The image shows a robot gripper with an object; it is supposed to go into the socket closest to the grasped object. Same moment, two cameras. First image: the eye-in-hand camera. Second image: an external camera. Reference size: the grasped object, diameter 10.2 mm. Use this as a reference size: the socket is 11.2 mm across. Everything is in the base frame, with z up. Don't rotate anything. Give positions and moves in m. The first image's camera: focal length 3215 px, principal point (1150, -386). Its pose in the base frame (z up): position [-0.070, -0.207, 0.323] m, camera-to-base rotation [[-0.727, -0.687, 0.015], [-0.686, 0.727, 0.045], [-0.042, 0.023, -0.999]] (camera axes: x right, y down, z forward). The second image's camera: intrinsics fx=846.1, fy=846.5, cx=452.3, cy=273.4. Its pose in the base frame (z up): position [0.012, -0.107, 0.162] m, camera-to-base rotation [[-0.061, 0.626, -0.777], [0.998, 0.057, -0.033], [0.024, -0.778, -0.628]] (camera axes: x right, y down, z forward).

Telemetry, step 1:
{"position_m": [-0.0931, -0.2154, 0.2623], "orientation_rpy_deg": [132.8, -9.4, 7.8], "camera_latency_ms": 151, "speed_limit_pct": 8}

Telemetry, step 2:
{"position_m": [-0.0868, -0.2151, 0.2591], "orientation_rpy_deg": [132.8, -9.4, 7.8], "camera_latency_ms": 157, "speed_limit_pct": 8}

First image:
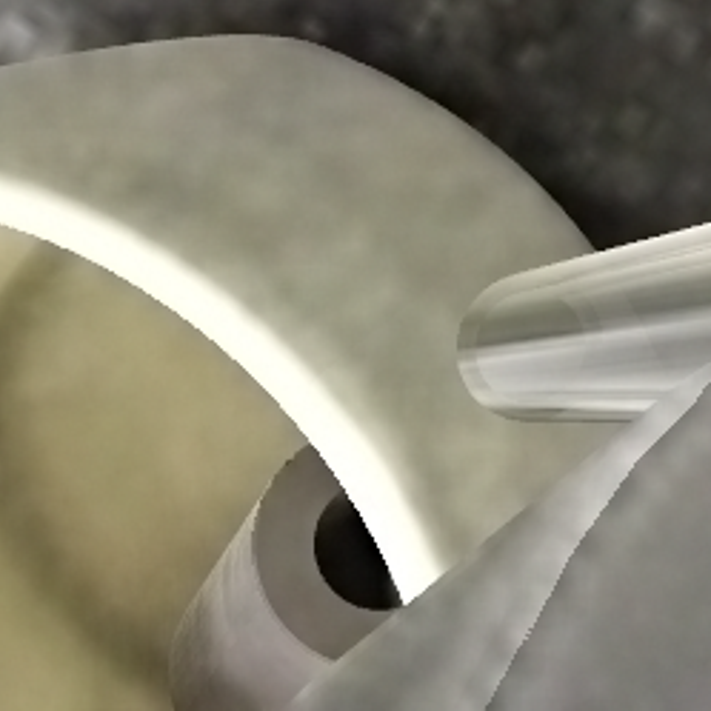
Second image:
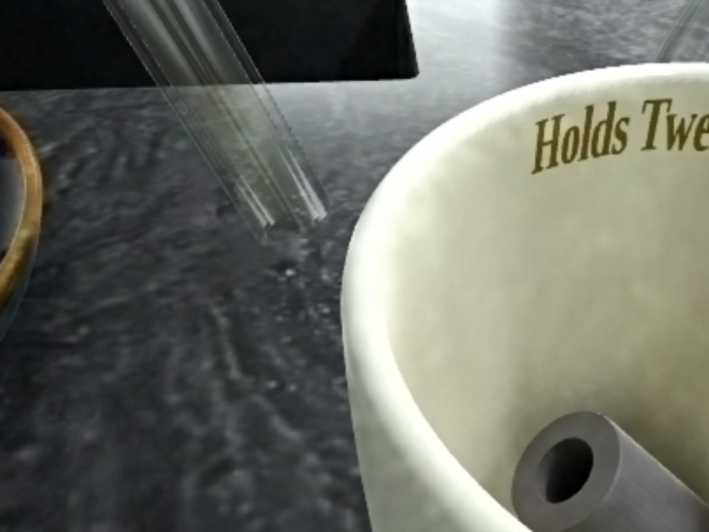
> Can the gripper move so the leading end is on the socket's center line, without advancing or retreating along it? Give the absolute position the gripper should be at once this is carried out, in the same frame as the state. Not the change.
[-0.0867, -0.2183, 0.2562]
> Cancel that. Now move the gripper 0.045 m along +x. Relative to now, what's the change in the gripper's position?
[0.0450, 0.0000, 0.0000]
